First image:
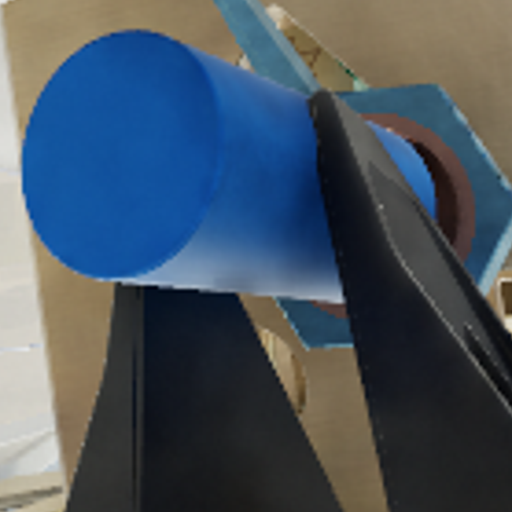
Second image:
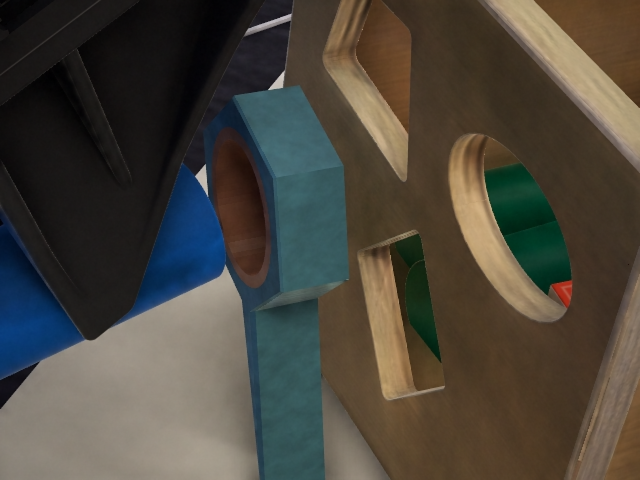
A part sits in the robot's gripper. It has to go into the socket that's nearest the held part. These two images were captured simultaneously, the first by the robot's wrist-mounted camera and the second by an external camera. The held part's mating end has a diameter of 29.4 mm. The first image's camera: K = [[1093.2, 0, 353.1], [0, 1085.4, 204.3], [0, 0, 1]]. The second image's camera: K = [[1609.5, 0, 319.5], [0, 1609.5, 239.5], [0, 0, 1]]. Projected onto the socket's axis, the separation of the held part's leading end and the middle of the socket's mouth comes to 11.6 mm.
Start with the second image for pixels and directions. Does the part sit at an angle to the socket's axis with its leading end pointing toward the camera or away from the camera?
Away
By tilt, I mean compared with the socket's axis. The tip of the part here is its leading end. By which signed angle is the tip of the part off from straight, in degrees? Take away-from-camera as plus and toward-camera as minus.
+5°
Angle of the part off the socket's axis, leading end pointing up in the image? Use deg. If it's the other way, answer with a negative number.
13
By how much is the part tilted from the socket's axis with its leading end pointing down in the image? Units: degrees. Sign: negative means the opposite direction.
-13
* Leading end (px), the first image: (353, 213)
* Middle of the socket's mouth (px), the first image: (369, 216)
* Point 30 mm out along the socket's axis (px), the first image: (323, 206)
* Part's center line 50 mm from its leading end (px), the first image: (168, 165)
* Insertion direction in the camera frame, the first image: [0.24, 0.06, 0.97]
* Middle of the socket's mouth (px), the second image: (240, 207)
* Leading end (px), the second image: (191, 216)
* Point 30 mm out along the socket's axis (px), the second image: (111, 231)
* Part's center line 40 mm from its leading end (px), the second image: (29, 288)
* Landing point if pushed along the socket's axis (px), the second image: (240, 207)
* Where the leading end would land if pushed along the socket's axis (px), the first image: (369, 216)
